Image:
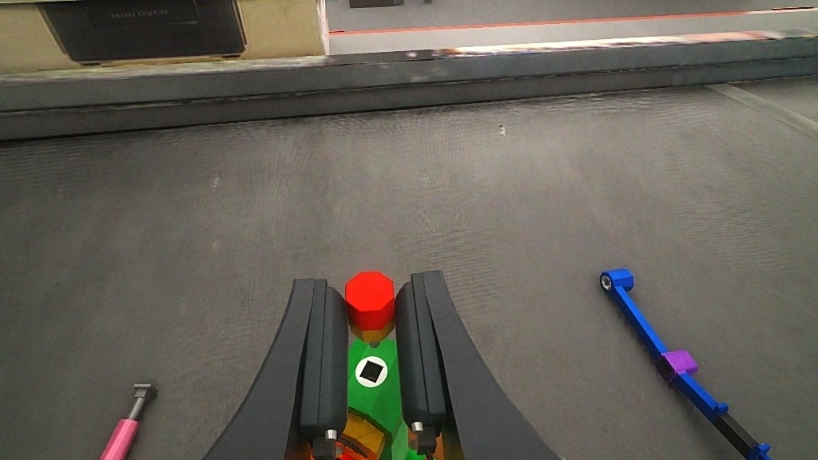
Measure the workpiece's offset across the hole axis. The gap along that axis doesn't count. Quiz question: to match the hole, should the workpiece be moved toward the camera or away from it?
Toward it
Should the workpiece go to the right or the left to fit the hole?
It should go to the left.
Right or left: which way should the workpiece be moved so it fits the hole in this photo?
left
